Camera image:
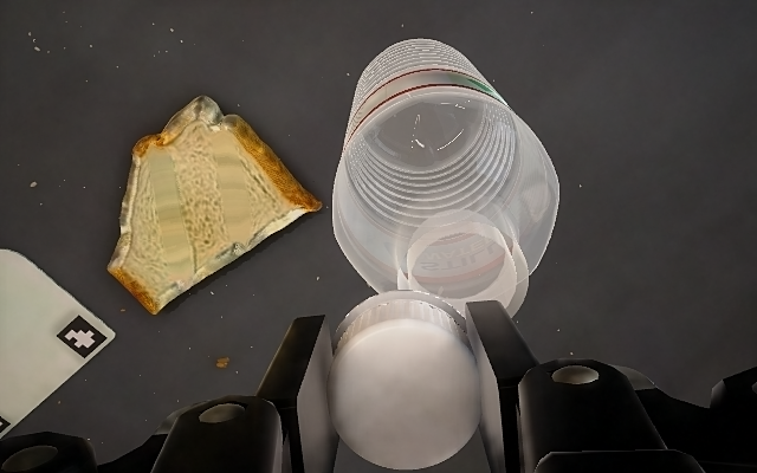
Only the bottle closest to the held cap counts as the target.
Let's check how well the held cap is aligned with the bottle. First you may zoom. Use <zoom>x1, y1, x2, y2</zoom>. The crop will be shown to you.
<zoom>230, 133, 570, 473</zoom>
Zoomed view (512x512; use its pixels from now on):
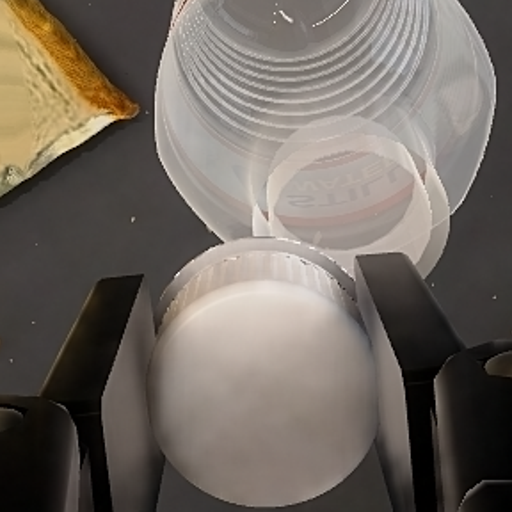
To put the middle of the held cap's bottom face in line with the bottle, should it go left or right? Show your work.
Leading end at (262, 345), bottle at (350, 225)
Gap along the axis ≈ 19.6 mm
Pushed straight on, it lands at (258, 267)
Its miss has a component of 97.2 px left
Scale that way ≈ 7.28 px/mm
Offset = 97.2 / 7.28 = 13.4 mm
So: right
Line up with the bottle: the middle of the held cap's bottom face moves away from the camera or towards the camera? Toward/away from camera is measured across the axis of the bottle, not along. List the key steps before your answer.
Leading end at (262, 345), bottle at (350, 225)
Gap along the axis ≈ 19.6 mm
Pushed straight on, it lands at (258, 267)
Its miss has a component of 29.4 px away from the camera
Scale that way ≈ 6.46 px/mm
Offset = 29.4 / 6.46 = 4.6 mm
So: towards
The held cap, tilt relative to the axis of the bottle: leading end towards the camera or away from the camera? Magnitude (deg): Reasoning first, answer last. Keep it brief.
If it were straight, the held cap would be seen about 33° from end-on
It's seen about 20° from end-on
Its back end leans 33 - 20 = 13° towards the camera, so its leading end points away from the camera
So: away, 13°
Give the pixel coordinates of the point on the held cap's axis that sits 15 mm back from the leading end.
(264, 394)
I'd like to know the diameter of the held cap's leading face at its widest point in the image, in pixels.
226 px
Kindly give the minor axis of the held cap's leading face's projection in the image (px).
215 px
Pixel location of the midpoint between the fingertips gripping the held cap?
(262, 349)
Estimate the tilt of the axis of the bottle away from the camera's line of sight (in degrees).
27°
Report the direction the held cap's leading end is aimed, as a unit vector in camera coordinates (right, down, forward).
[0.03, -0.16, 0.99]
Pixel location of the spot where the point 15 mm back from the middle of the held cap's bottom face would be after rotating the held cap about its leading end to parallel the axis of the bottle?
(266, 423)
